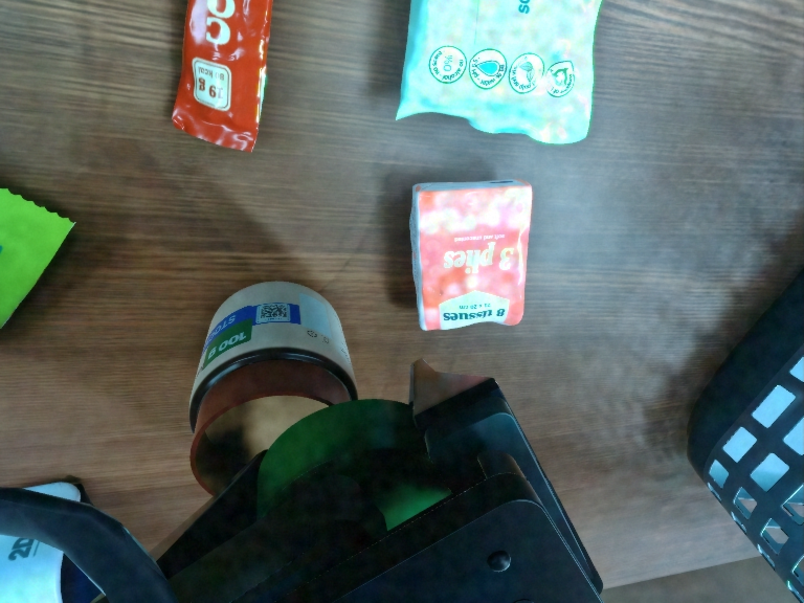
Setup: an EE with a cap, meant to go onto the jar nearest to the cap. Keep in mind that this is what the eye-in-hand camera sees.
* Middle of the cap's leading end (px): [356, 471]
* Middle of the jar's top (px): [278, 455]
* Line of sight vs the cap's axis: 51 deg
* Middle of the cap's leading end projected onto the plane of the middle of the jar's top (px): [351, 444]
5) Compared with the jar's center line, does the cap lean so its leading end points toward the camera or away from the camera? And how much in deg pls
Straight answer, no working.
0 deg
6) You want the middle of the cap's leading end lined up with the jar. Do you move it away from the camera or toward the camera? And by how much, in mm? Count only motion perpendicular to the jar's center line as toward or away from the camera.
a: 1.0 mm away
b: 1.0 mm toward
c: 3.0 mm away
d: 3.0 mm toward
b
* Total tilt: 0 deg
